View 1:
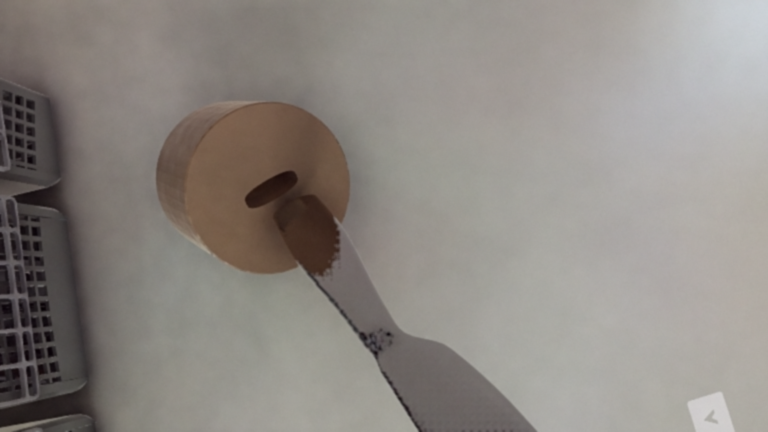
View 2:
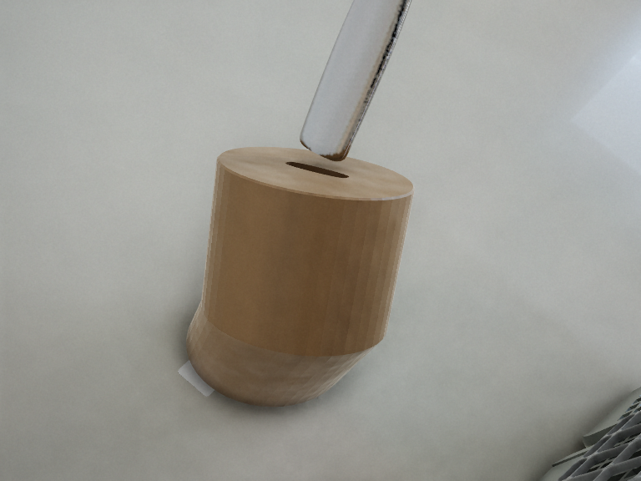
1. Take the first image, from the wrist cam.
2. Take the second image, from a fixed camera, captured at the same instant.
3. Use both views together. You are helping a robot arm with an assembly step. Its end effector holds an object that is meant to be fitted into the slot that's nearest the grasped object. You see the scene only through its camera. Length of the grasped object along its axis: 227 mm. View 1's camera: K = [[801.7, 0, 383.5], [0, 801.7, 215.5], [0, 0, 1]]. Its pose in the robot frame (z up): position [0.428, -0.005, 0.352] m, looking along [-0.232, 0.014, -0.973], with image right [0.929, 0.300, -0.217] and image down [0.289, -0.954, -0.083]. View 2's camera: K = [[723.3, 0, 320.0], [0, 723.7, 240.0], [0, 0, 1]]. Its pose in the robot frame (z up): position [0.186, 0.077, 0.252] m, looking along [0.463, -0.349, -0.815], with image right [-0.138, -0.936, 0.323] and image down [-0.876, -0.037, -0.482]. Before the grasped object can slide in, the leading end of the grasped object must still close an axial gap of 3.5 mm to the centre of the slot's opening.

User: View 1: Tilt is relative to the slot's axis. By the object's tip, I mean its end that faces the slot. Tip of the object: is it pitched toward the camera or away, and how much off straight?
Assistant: Away, 5°
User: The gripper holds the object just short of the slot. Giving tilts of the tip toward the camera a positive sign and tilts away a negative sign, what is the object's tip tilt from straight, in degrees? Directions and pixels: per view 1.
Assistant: -5°
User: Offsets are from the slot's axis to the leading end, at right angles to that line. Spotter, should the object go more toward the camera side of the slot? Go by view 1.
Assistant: Yes
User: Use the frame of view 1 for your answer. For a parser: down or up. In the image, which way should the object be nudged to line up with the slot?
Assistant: up
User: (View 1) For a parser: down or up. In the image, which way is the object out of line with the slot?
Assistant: down
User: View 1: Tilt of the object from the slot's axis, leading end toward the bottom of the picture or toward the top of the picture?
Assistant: Up
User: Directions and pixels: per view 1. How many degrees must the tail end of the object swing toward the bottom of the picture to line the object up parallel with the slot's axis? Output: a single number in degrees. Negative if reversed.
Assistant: -12
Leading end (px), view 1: [293, 205]
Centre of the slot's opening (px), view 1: [271, 189]
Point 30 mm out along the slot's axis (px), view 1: [300, 198]
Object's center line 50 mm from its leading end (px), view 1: [325, 252]
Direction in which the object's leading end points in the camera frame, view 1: [-0.31, -0.31, 0.90]
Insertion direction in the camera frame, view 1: [-0.45, -0.13, 0.88]
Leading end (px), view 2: [319, 153]
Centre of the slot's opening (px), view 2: [316, 169]
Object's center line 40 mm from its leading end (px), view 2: [365, 40]
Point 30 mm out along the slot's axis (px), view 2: [330, 77]
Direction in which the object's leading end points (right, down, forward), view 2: [-0.37, 0.88, 0.29]
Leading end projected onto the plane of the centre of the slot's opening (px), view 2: [318, 163]
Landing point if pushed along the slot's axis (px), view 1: [290, 204]
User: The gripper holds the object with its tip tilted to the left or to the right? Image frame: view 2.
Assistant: The tip is tilted to the left.
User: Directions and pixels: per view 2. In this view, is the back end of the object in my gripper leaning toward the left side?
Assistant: No
